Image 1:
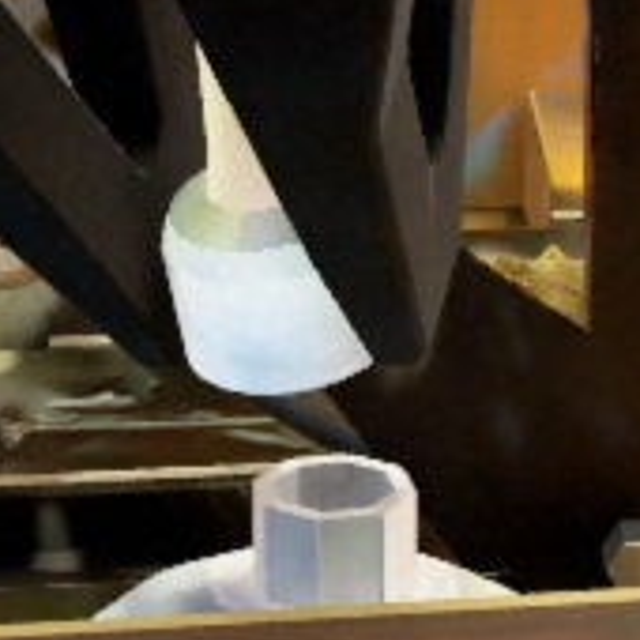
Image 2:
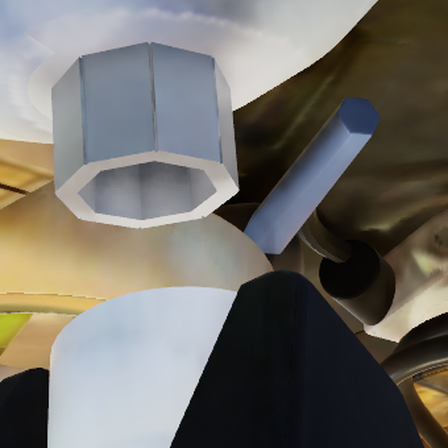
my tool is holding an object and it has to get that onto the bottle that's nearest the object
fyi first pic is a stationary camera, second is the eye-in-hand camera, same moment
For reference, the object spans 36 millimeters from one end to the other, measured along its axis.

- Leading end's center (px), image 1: (295, 330)
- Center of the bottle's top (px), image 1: (334, 486)
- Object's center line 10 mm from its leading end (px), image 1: (270, 215)
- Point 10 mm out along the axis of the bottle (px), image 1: (333, 362)
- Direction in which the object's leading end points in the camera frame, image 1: [0.16, 0.81, 0.56]
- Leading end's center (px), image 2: (181, 361)
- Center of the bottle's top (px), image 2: (147, 192)
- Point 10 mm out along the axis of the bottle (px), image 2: (155, 333)
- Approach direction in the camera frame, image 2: [-0.06, -0.95, 0.31]
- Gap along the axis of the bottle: 12.7 mm
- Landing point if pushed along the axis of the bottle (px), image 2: (169, 176)
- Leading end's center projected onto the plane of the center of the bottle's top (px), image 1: (297, 488)
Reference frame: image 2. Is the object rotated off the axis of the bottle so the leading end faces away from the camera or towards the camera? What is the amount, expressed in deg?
Away, 15°
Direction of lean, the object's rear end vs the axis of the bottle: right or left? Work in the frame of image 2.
Left
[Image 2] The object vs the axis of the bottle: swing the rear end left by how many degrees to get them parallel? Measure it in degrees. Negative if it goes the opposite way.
-2
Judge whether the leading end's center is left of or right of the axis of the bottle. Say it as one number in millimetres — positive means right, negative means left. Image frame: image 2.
1.5
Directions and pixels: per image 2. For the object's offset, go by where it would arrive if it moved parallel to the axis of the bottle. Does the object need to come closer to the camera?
No.
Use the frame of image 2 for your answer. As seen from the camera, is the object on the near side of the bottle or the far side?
near
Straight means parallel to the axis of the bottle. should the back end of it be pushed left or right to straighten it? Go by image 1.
right
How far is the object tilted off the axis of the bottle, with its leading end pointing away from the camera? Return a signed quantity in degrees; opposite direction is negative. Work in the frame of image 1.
11
